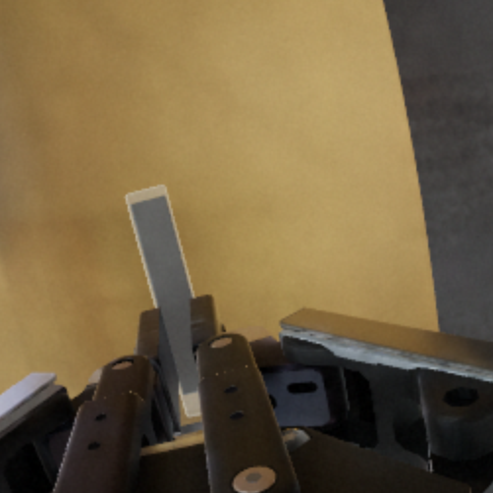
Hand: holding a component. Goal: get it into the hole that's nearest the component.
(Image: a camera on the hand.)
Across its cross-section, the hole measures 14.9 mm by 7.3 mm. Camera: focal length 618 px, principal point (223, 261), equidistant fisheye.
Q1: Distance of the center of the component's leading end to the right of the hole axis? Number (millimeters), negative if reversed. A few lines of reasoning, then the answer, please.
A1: Leading end at (205, 411), hole at (197, 426)
Gap along the axis ≈ 3.6 mm
Pushed straight in, it lands at (208, 422)
Its miss has a component of 12.5 px to the right
Scale that way ≈ 3.28 px/mm
Offset = 12.5 / 3.28 = 3.8 mm
Answer: 3.8
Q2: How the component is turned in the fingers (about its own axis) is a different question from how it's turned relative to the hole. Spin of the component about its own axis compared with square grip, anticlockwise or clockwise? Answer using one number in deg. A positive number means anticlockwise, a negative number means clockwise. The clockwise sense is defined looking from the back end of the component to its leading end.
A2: -1
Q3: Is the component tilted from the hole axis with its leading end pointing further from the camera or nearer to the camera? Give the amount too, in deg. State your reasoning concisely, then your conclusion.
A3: If it were straight, the component would be seen about 69° from end-on
It's seen about 67° from end-on
Its back end leans 69 - 67 = 2° nearer to the camera, so its leading end points further from the camera
Answer: 2° further
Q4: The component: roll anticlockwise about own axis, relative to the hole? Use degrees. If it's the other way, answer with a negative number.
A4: -1
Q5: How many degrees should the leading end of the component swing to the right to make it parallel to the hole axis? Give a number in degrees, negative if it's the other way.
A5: 1
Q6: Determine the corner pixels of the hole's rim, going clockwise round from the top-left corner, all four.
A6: (174, 427), (220, 415), (221, 425), (173, 437)
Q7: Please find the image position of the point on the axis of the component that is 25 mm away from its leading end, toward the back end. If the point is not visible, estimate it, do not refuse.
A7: (184, 335)
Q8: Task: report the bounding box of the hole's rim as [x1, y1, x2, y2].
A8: [173, 415, 221, 437]
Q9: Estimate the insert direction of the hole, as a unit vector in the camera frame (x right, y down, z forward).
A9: [0.27, 0.95, 0.14]
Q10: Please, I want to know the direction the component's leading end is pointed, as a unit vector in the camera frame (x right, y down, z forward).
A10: [0.24, 0.96, 0.17]
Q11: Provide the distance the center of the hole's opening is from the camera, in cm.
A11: 19.0 cm
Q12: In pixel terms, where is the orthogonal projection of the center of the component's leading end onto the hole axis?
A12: (193, 416)
